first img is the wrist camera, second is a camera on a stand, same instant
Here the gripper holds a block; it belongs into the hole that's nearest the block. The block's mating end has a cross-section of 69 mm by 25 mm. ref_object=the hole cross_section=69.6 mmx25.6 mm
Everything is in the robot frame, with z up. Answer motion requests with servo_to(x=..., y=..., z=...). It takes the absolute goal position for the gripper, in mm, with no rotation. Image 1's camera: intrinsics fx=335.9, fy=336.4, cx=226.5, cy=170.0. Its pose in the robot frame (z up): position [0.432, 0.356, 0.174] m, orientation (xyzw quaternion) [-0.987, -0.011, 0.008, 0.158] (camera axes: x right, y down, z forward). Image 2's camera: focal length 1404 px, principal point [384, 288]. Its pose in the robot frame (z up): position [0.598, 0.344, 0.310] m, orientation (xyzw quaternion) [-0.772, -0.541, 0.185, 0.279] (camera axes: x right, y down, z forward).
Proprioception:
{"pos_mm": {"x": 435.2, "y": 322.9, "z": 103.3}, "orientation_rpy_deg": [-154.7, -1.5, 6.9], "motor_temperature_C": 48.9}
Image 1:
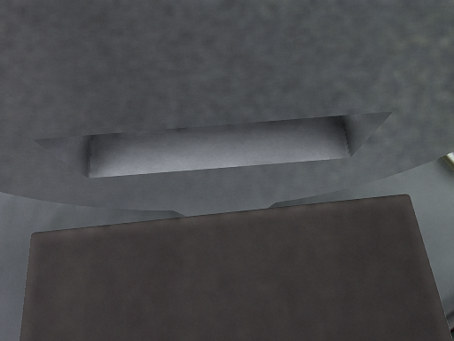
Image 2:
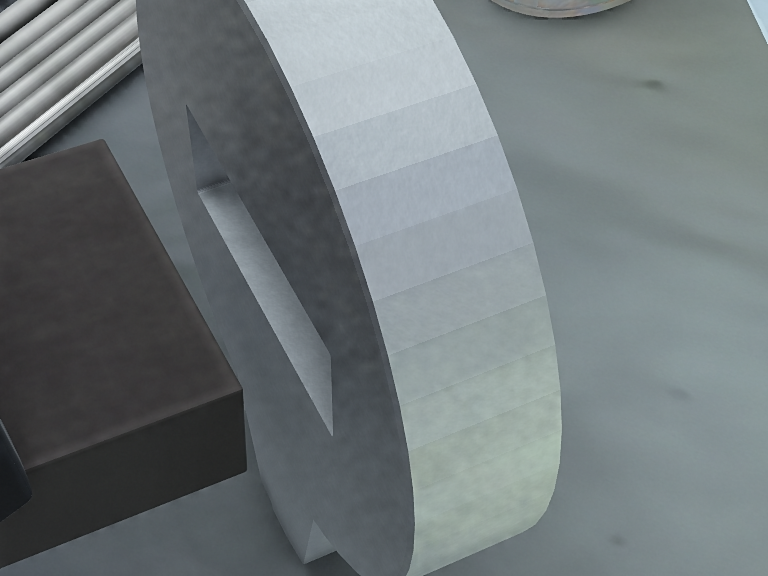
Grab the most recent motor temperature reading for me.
48.9 C
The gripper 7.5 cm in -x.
servo_to(x=360.2, y=322.9, z=103.3)
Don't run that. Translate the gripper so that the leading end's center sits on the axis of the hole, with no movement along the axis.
servo_to(x=434.9, y=322.9, z=104.1)
